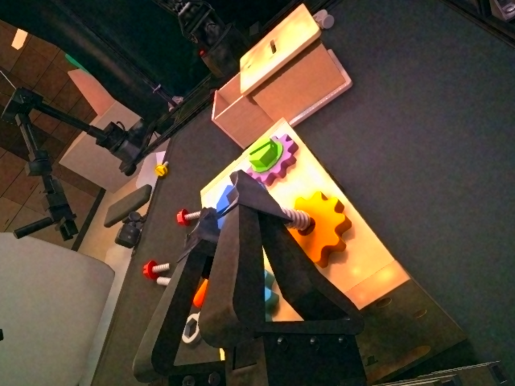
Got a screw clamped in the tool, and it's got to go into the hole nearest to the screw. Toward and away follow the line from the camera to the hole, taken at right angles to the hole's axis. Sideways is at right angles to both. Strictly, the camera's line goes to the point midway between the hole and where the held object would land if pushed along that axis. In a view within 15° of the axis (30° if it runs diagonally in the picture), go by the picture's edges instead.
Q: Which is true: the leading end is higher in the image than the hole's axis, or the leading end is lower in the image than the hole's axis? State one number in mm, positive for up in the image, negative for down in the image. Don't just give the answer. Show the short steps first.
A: Leading end at (304,220), hole at (306,226)
Gap along the axis ≈ 3.9 mm
Pushed straight in, it lands at (307,222)
Its miss has a component of 3.5 px up in the image
Scale that way ≈ 1.54 px/mm
Offset = 3.5 / 1.54 = 2.3 mm
Answer: 2.3

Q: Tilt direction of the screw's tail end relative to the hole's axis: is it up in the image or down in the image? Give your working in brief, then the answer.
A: Leading end at (304,220)
10 mm back along its center line: (294,218)
If it were straight, that would be at (295,212)
The difference has a component of 5.5 px down in the image
At about 1.61 px/mm, that's 5.5 / 1.61 = 3.4 mm
Its tail end leans asin(3.4 / 10) = 20° that way, so its leading end points up in the image
Answer: Down

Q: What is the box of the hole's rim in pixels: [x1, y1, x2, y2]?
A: [297, 217, 315, 235]

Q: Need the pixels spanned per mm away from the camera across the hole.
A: 1.1

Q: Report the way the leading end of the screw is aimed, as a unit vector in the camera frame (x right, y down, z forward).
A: [0.75, 0.17, 0.64]
